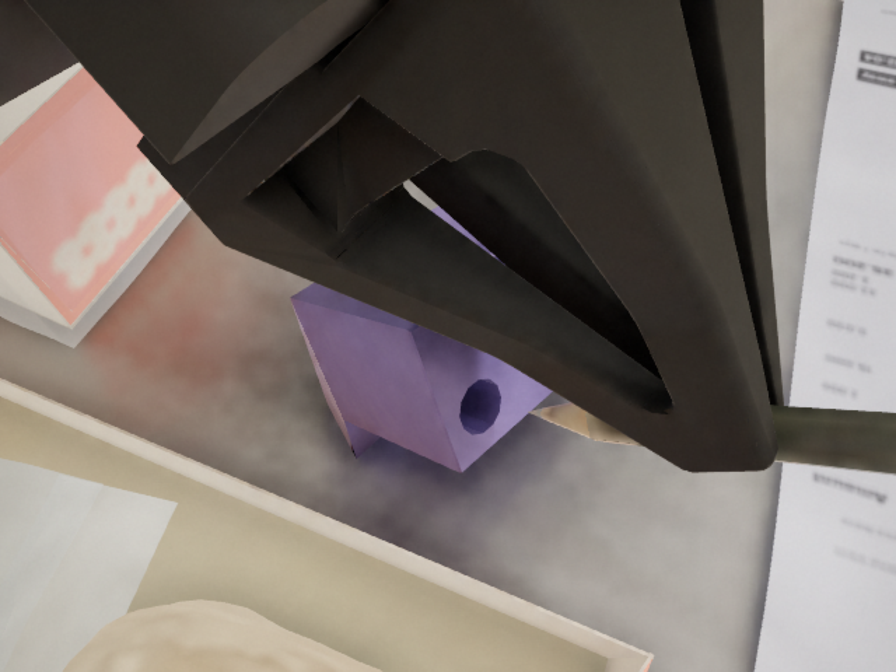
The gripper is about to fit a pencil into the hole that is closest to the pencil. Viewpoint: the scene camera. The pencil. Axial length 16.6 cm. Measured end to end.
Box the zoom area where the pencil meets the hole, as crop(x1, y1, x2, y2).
crop(450, 320, 630, 500)
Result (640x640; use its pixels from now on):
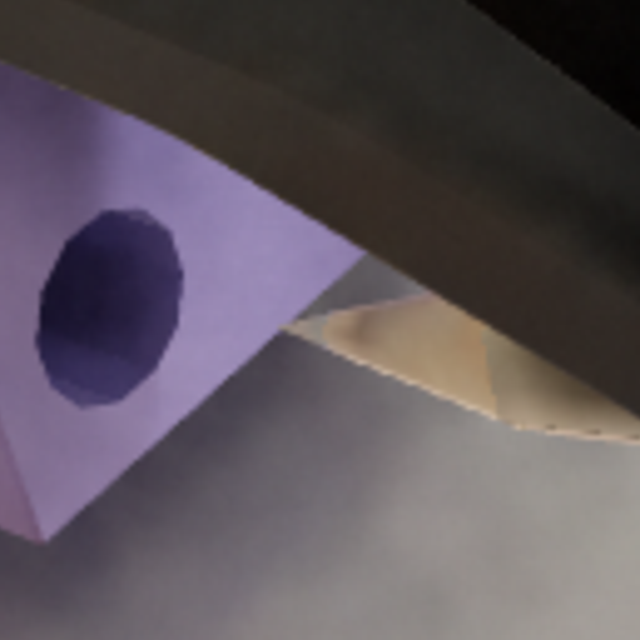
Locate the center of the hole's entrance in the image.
(111, 307)
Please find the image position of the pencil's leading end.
(275, 326)
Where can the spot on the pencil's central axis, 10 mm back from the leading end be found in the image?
(431, 340)
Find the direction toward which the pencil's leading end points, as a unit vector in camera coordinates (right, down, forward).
[-0.68, 0.01, 0.73]
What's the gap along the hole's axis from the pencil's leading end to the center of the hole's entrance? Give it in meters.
0.0060 m
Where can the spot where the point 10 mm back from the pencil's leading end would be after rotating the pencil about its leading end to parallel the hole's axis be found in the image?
(428, 378)
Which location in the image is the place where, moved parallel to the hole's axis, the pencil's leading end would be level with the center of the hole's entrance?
(190, 297)
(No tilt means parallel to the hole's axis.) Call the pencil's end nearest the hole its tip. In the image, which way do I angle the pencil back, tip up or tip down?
Tip up
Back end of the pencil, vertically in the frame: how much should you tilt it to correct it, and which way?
10°, down
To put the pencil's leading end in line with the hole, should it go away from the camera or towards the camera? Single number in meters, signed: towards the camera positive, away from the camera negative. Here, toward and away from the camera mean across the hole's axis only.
+0.0056
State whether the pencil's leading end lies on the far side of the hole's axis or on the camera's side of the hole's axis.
far side
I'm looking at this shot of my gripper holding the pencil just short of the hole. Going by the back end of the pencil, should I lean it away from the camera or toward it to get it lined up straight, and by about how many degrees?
Away from the camera, 3°
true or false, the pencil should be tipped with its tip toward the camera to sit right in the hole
true
